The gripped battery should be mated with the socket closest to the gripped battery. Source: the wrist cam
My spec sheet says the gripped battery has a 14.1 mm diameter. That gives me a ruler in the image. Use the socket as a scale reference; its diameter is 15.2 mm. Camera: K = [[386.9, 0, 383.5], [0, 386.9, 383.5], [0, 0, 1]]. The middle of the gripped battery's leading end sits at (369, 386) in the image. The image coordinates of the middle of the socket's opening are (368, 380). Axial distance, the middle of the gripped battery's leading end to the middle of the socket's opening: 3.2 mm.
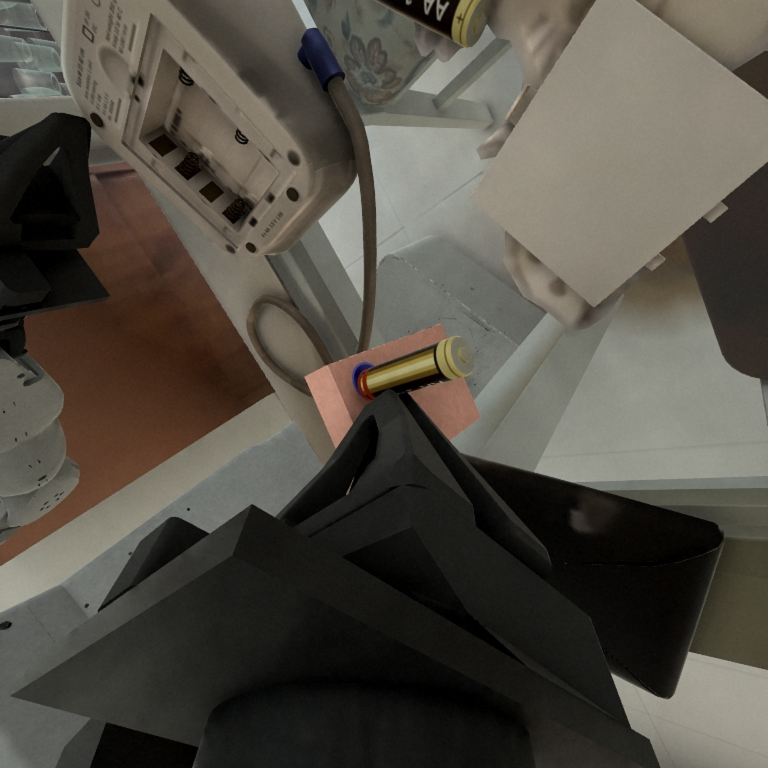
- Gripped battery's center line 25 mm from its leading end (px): (411, 372)
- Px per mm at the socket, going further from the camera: 1.7
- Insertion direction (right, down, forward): [-0.64, 0.24, 0.73]
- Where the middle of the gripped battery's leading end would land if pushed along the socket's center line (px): (364, 387)
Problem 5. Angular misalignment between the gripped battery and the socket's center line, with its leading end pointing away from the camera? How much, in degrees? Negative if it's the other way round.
-1.9
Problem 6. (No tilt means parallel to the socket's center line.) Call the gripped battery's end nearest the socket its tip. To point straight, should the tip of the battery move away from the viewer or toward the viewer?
away
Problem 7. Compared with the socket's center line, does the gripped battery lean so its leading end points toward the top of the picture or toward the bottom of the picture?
Up
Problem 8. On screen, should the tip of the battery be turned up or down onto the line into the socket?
down
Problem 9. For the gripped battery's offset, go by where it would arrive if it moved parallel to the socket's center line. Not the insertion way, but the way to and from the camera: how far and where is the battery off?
3 mm too close to the camera
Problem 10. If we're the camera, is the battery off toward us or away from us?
toward us
